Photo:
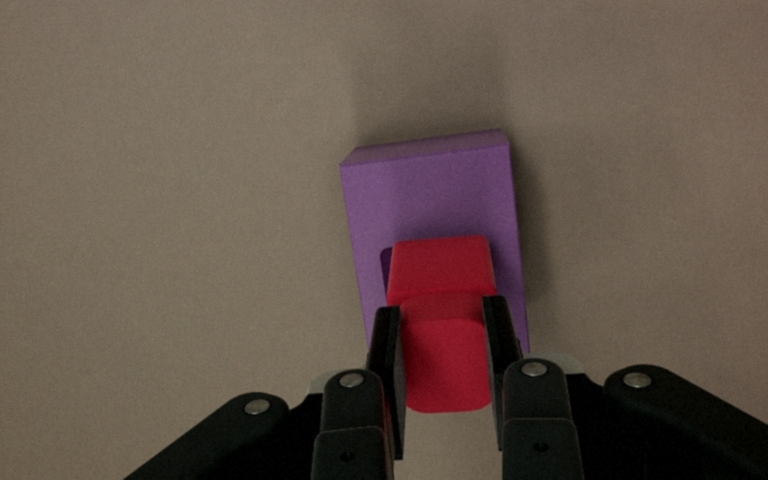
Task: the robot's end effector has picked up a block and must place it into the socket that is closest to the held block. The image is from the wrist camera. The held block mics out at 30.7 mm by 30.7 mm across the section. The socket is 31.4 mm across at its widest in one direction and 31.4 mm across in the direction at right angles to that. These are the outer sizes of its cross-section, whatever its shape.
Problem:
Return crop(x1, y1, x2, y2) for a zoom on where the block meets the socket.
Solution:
crop(350, 170, 610, 430)
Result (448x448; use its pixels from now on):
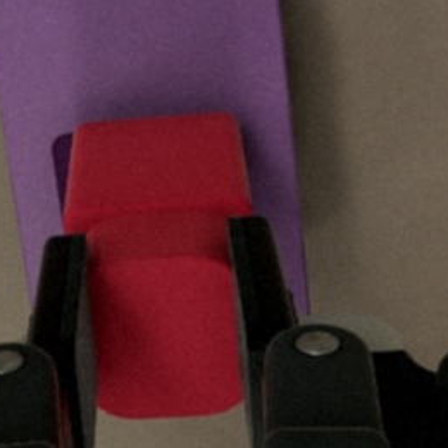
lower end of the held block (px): [160, 192]
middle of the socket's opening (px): [141, 204]
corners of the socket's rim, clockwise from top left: [49, 135], [213, 116], [231, 271], [72, 287]
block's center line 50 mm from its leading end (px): [164, 325]
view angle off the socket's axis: 19 degrees
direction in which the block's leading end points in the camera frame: [0.07, -0.35, 0.94]
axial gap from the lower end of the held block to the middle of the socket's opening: 3.8 mm
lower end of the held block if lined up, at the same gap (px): [140, 210]
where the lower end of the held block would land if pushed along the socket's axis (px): [160, 185]
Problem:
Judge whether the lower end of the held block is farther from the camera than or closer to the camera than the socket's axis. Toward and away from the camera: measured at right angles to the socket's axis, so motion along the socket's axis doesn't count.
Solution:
closer
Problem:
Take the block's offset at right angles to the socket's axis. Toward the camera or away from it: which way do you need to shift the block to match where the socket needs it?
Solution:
Away
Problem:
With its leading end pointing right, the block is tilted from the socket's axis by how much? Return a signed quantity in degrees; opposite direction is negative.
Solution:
-1
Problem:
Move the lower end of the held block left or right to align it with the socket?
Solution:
left
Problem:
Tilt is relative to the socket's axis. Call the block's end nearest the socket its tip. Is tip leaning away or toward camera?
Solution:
toward
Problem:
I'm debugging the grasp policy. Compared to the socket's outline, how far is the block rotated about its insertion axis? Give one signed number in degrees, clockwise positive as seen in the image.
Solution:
2°
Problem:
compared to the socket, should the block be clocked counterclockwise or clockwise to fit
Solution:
counterclockwise
